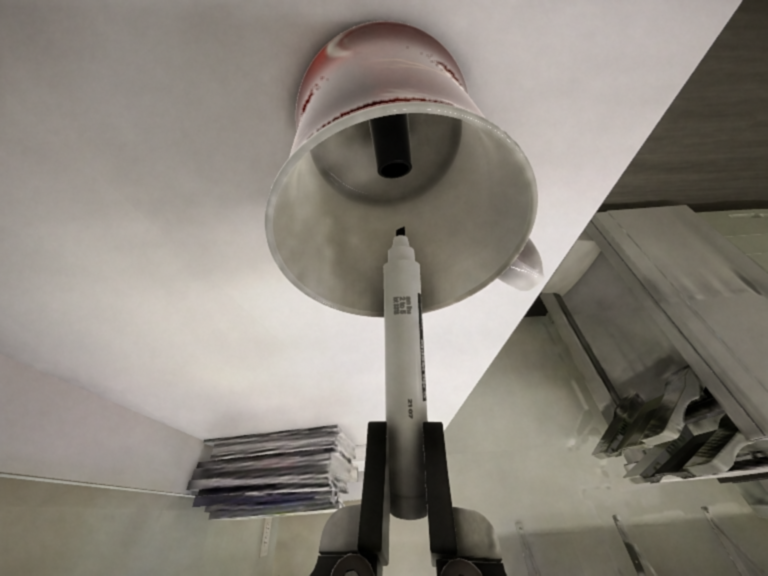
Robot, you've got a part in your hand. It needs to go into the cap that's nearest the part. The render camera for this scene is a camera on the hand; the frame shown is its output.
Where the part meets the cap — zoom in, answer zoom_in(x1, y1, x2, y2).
zoom_in(270, 160, 470, 360)
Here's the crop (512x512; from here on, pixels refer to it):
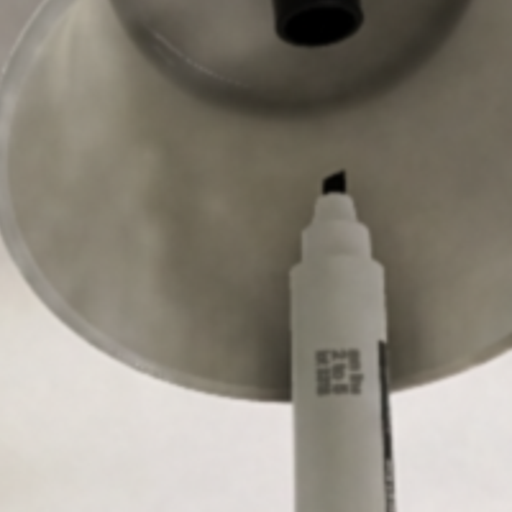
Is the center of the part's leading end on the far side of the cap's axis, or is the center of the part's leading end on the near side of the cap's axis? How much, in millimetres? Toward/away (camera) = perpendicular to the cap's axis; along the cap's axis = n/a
4 mm to the far side
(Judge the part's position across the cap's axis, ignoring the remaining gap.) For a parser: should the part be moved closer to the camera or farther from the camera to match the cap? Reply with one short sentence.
It should be moved closer to the camera.
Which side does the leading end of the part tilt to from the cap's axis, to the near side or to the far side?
Far side
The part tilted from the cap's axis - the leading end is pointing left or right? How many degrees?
4 degrees right
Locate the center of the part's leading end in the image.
(336, 172)
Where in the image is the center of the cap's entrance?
(319, 25)
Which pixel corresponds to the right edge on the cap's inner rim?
(355, 20)
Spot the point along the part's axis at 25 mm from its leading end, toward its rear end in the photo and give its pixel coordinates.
(340, 300)
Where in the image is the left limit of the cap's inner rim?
(283, 30)
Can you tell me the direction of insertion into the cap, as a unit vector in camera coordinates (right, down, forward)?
[-0.10, -0.99, 0.12]
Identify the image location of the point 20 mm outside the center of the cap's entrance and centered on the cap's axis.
(331, 128)
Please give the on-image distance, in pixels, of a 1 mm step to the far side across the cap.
2.8
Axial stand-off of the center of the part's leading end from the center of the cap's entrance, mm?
27 mm
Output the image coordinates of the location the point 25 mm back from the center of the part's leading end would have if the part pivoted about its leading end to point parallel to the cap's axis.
(350, 304)
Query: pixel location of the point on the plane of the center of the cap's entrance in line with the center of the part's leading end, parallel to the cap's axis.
(320, 36)
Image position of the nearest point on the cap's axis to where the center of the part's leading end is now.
(335, 165)
